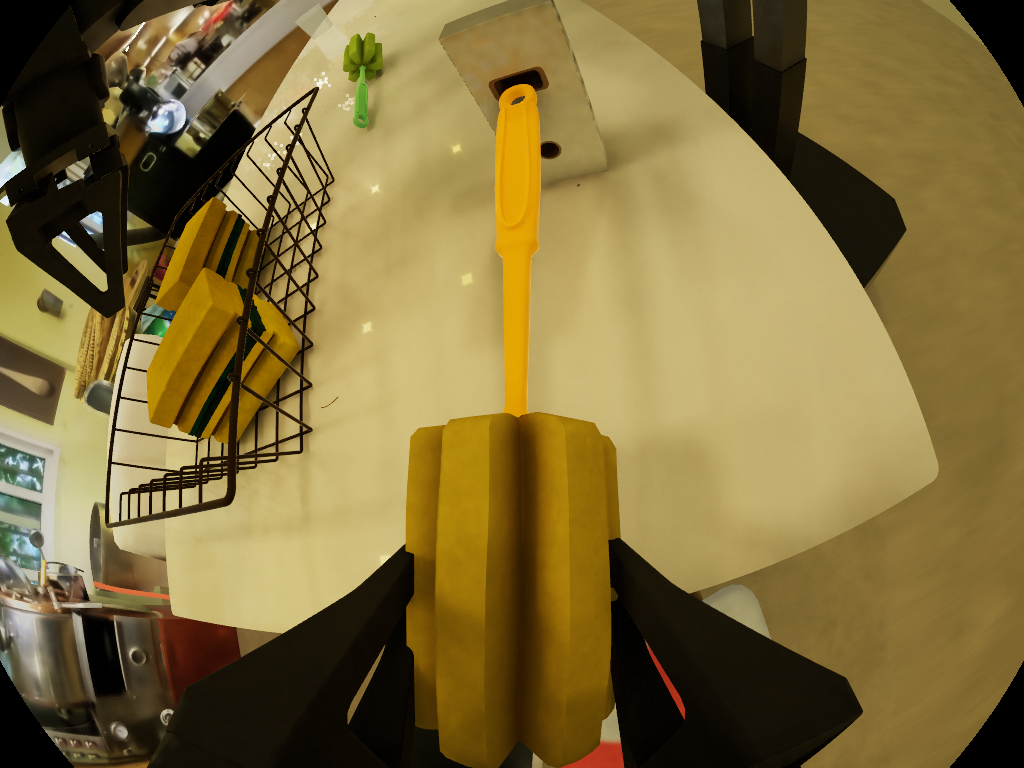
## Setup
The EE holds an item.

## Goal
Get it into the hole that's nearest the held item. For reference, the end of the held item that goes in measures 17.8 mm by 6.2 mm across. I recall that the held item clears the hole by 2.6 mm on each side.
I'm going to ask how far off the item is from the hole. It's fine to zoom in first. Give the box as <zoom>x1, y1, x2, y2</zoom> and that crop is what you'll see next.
<zoom>470, 50, 590, 170</zoom>
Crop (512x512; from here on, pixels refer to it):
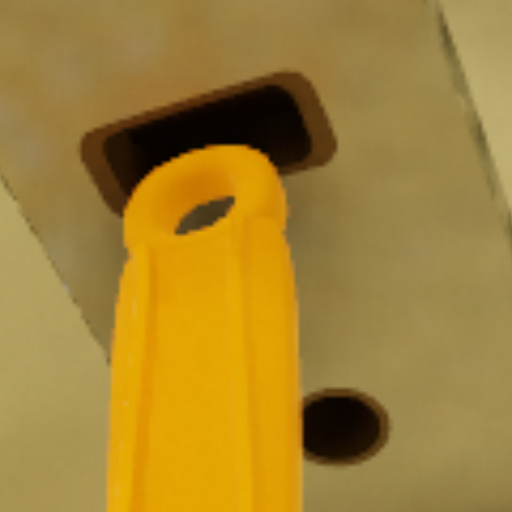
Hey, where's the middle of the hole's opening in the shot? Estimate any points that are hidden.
(207, 146)
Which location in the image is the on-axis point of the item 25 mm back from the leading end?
(204, 276)
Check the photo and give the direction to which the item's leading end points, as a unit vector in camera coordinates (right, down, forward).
[0.01, -0.95, 0.31]
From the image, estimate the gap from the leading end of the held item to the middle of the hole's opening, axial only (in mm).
1.4
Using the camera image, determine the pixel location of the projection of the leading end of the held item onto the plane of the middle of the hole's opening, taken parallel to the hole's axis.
(205, 160)
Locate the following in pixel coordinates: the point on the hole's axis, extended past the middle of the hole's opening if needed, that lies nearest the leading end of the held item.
(207, 151)
